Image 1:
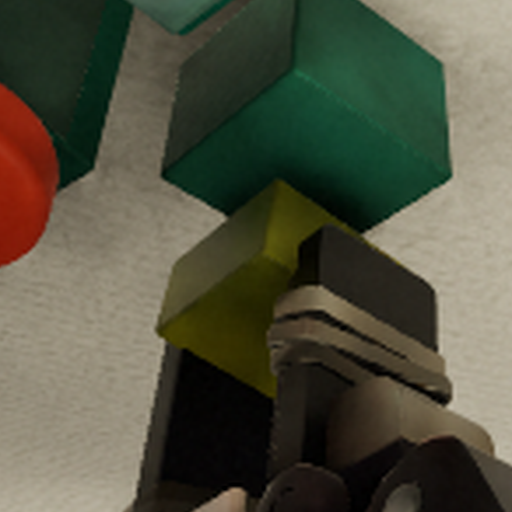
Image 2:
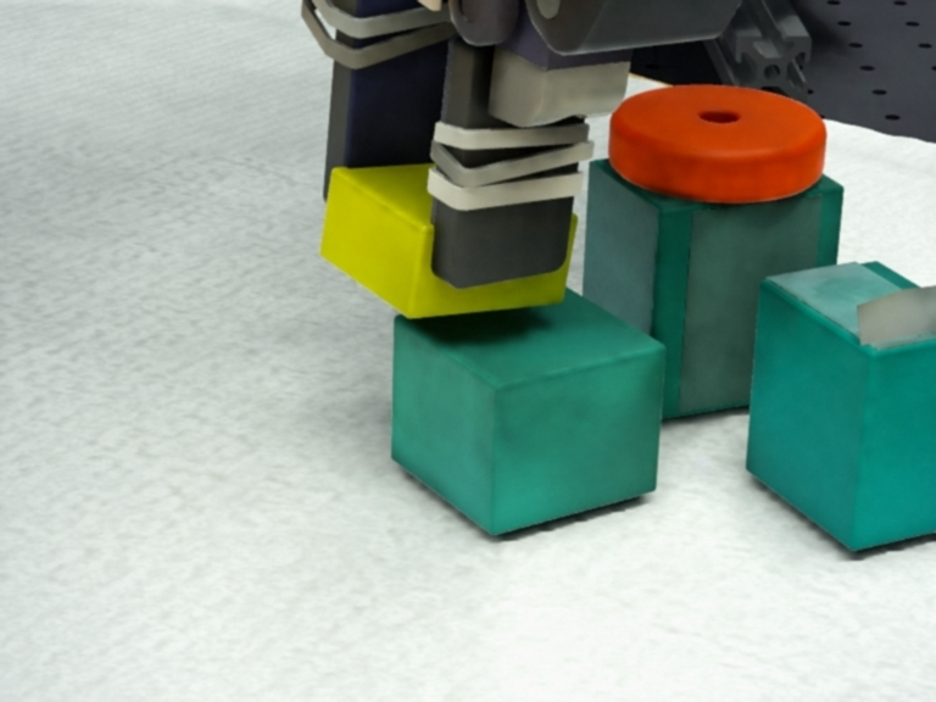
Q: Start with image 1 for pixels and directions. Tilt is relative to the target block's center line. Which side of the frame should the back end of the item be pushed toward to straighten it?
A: Right

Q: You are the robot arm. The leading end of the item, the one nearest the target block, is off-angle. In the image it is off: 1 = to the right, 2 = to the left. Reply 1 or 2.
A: 1

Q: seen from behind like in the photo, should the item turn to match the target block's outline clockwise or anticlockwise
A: clockwise

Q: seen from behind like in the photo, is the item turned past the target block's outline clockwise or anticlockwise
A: anticlockwise

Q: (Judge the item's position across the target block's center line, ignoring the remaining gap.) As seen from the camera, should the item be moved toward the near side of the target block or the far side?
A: near

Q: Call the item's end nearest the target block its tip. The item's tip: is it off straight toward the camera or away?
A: Away, by 7°.
